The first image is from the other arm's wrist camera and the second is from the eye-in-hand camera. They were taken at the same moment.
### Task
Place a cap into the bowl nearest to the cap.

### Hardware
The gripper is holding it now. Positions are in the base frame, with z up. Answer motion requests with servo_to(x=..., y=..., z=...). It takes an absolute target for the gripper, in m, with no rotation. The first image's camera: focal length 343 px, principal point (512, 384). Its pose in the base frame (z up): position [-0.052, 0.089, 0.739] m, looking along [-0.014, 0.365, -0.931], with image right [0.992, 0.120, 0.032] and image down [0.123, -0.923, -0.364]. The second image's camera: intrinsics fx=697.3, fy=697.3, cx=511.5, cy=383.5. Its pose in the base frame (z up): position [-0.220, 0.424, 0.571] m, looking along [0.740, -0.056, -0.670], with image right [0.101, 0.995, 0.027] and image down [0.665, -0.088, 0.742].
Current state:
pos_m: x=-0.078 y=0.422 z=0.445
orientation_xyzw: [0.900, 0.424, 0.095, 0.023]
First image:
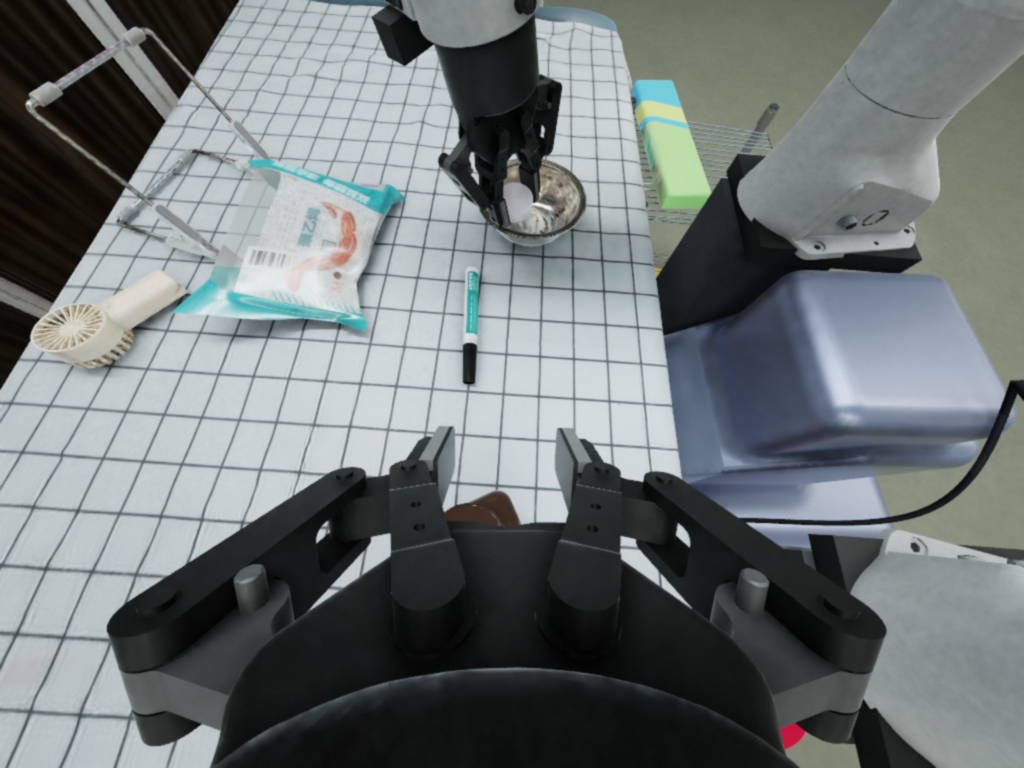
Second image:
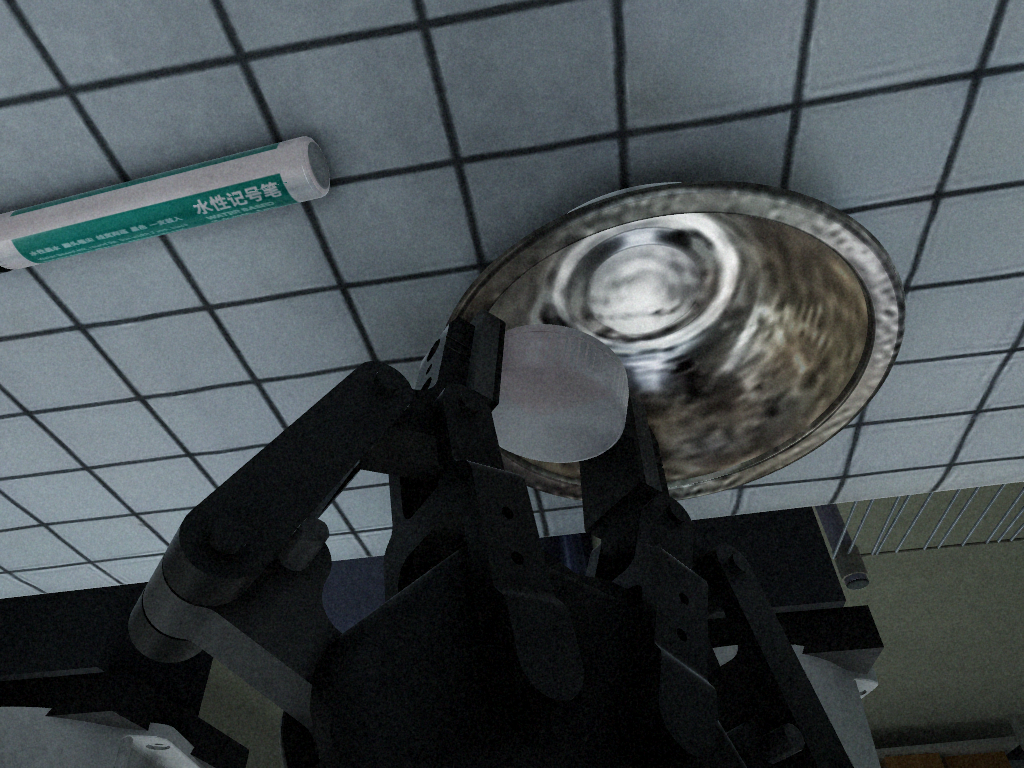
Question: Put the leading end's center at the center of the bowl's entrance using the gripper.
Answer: servo_to(x=-0.060, y=0.454, z=0.435)
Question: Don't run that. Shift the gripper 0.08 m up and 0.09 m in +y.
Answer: servo_to(x=-0.078, y=0.512, z=0.525)
